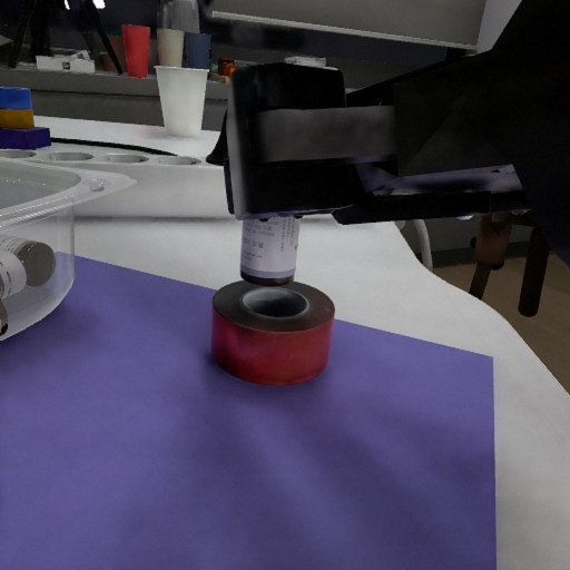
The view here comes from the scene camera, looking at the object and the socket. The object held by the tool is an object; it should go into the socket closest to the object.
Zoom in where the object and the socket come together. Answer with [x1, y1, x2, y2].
[190, 180, 370, 360]
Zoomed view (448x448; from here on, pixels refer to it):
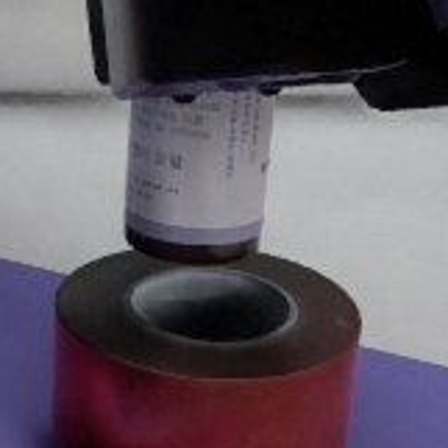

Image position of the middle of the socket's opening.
(212, 303)

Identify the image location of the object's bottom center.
(191, 244)

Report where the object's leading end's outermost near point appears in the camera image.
(189, 267)

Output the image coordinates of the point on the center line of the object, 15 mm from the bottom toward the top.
(198, 159)

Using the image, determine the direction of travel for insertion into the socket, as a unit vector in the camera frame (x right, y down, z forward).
[-0.08, 0.91, 0.40]

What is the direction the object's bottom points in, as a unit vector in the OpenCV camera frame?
[-0.09, 0.94, 0.34]

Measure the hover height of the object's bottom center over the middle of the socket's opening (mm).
8.3 mm

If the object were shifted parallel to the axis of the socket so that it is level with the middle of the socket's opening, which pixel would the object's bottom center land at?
(188, 287)

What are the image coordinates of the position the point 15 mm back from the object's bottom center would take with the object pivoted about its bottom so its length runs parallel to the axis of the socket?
(197, 160)

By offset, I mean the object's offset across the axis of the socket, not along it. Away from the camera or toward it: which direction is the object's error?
Away from the camera.

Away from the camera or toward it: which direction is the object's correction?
Toward the camera.

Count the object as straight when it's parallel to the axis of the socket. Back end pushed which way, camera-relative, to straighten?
Toward the camera.

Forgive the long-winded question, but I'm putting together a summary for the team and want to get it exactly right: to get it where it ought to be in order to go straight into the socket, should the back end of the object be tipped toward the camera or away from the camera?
Toward
